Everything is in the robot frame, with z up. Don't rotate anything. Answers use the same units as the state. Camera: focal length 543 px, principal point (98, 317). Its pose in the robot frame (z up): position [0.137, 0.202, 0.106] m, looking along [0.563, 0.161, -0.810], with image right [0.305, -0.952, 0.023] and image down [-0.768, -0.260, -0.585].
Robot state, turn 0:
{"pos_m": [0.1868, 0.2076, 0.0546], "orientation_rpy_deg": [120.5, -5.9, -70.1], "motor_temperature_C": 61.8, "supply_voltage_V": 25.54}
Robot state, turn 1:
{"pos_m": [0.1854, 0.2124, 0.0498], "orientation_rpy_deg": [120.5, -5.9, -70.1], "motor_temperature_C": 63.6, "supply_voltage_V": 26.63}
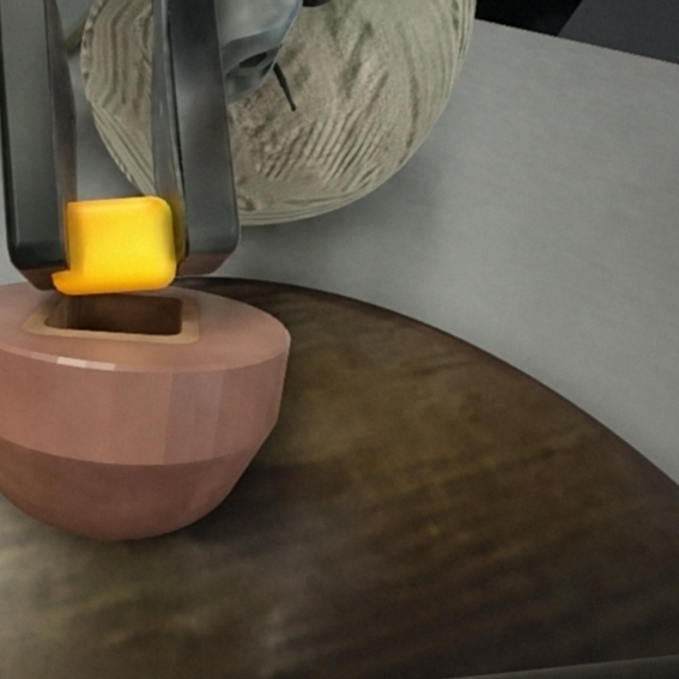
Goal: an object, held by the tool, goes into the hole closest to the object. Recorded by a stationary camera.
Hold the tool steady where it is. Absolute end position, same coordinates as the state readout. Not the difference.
[0.1854, 0.2124, 0.0498]

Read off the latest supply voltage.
26.63 V

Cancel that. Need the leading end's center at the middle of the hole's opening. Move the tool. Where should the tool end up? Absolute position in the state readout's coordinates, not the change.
[0.1831, 0.2119, 0.0471]
